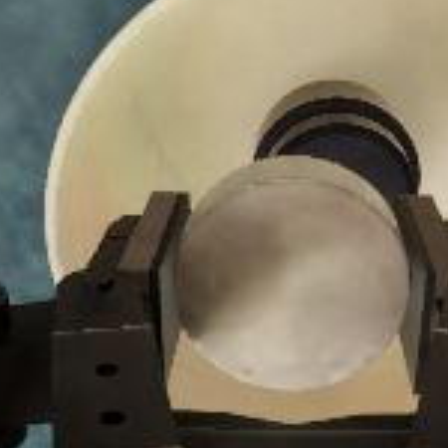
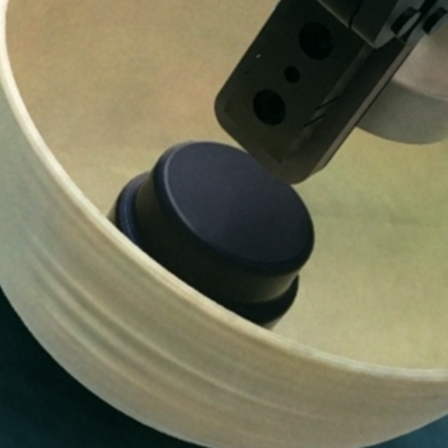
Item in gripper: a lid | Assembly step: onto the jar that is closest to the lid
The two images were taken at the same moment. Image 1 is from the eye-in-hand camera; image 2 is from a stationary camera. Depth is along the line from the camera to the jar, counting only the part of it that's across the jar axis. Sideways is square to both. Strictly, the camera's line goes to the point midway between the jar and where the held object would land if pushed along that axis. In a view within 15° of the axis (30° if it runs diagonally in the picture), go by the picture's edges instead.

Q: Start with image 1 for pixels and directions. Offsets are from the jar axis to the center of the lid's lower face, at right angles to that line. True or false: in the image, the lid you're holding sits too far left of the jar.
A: True
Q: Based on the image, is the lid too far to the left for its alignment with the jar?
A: Yes
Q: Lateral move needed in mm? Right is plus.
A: 10.3 mm
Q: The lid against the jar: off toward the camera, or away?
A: toward the camera
